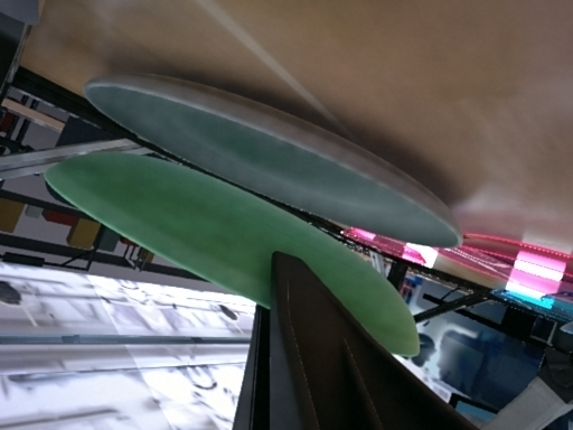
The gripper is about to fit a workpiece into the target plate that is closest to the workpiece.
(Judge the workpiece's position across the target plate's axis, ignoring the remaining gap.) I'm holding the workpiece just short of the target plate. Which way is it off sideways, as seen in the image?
Right.

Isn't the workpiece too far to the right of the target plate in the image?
Yes

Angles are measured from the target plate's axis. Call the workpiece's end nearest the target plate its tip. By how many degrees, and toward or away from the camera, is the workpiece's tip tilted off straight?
2 degrees, away from the camera.

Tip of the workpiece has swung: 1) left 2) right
2

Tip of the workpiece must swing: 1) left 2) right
1

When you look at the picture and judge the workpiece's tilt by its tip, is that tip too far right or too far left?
The tip is too far right.
